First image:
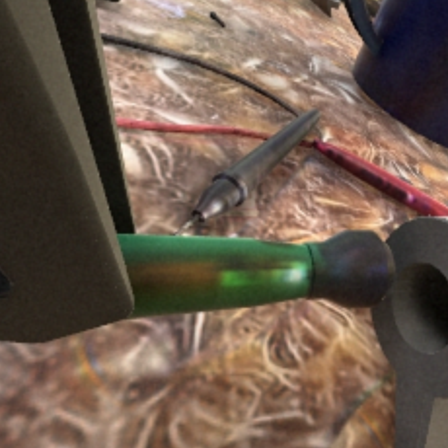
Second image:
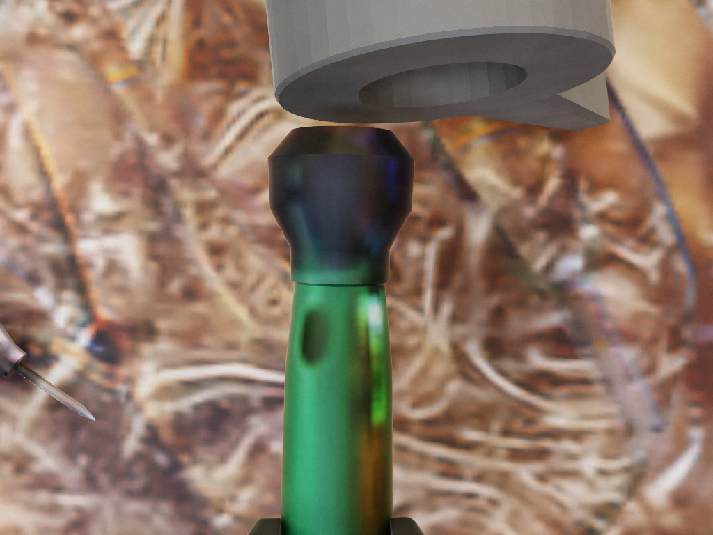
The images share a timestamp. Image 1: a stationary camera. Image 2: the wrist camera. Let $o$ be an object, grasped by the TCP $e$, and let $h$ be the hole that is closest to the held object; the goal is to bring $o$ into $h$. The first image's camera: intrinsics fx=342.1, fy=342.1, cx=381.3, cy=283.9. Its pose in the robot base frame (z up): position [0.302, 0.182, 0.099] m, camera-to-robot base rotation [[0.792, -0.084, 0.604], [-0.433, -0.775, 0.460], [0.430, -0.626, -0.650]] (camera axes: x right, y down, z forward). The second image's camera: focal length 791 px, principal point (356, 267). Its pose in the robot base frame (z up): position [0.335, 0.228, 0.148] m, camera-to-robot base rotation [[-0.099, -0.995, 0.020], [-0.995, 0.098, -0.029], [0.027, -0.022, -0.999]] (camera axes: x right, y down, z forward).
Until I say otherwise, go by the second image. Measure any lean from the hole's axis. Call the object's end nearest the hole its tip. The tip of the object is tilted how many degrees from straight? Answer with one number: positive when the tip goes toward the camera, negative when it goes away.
+4.4°
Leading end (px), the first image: (381, 268)
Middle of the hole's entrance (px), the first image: (421, 307)
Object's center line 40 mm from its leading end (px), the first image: (203, 274)
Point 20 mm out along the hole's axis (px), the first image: (351, 320)
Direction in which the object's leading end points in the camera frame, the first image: [0.87, -0.05, 0.49]
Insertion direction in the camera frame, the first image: [0.79, -0.08, 0.60]
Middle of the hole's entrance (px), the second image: (441, 87)
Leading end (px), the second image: (341, 131)
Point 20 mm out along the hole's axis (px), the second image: (457, 239)
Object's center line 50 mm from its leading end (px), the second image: (337, 504)
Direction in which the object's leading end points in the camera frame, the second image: [0.01, -1.00, -0.06]
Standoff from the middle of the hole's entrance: 4 mm
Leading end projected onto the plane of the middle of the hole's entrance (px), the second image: (338, 98)
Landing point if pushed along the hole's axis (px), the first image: (394, 267)
